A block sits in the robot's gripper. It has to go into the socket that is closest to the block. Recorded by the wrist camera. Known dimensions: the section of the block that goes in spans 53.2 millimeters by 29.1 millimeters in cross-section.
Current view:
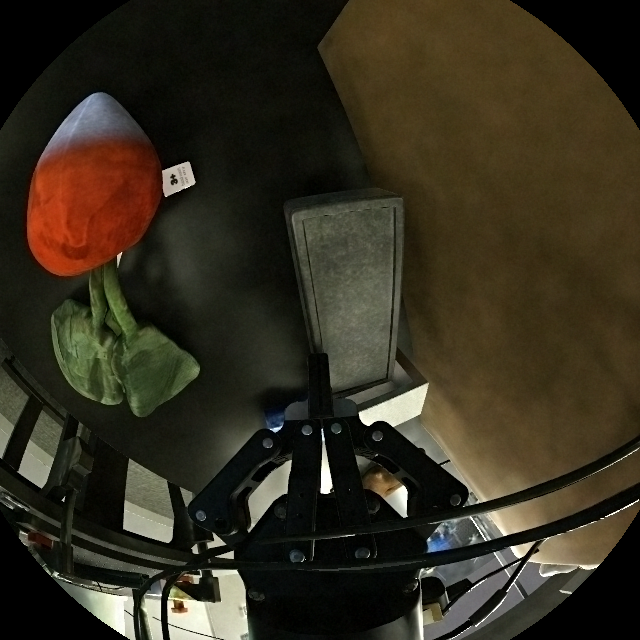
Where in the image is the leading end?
(353, 377)
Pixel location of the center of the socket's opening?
(372, 380)
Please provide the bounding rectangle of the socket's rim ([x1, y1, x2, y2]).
[332, 357, 413, 408]
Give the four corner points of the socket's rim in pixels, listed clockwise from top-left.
(332, 379), (393, 357), (413, 381), (347, 408)
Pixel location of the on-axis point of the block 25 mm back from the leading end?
(352, 354)
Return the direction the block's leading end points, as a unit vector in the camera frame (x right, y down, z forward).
[0.12, 0.79, 0.61]
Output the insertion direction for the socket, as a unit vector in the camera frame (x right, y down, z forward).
[0.12, 0.82, 0.56]
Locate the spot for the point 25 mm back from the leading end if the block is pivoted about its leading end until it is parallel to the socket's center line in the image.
(352, 353)
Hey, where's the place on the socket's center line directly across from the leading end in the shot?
(372, 378)
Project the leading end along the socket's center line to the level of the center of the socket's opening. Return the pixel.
(353, 379)
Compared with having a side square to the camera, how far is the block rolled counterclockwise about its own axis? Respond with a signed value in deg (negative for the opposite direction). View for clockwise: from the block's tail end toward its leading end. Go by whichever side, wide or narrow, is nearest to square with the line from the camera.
+16
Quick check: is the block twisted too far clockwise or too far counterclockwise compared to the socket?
clockwise
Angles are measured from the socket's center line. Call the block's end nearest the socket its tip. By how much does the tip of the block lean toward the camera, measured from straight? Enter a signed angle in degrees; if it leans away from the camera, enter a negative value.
-3°
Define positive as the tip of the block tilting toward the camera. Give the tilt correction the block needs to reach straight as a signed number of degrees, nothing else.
3
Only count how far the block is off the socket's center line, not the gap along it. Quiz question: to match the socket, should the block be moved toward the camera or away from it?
Toward it
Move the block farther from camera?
No
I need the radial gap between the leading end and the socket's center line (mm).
14.6
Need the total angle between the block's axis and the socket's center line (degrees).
3
